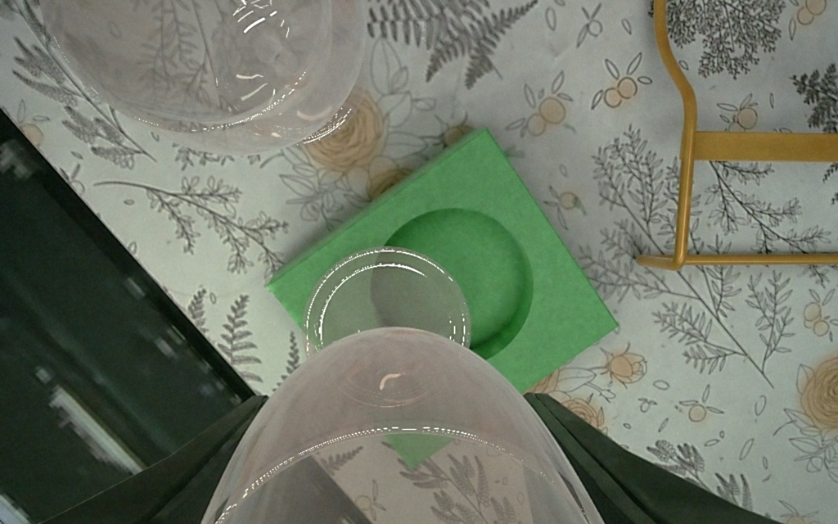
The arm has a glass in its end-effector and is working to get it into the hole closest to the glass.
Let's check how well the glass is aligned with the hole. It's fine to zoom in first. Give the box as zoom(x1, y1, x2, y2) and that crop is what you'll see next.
zoom(70, 44, 550, 524)
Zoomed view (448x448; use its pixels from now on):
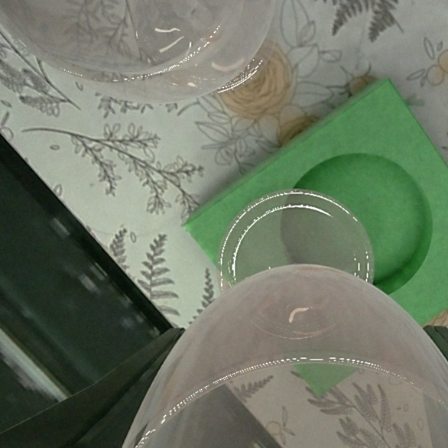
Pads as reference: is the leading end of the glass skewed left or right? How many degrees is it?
2 deg left
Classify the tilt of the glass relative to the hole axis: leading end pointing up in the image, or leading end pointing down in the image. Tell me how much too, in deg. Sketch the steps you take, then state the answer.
Leading end at x=295, y=267
50 mm back along its center line: x=297, y=289
If it were straight, that would be at x=298, y=305
The difference has a component of 15.1 px up in the image
At about 2.6 px/mm, that's 15.1 / 2.6 = 5.8 mm
Its tail end leans asin(5.8 / 50) = 7° that way, so its leading end points down in the image
Final answer: 7 deg down
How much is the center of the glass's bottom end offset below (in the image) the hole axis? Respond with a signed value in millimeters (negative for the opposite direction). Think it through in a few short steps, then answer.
Leading end at x=295, y=267, hole at x=356, y=229
Gap along the axis ≈ 12.3 mm
Pushed straight in, it lands at x=295, y=259
Its miss has a component of 29.2 px down in the image
Scale that way ≈ 2.09 px/mm
Offset = 29.2 / 2.09 = 14.0 mm
Final answer: 14.0
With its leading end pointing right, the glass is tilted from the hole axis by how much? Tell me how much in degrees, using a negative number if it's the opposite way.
1
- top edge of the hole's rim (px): x=357, y=152
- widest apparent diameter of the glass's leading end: 157 px
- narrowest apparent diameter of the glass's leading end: 154 px
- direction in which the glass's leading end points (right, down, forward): [-0.05, -0.07, 1.00]
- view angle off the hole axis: 15 deg
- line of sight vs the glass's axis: 10 deg
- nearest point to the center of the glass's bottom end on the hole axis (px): x=360, y=235
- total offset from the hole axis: 31.8 mm
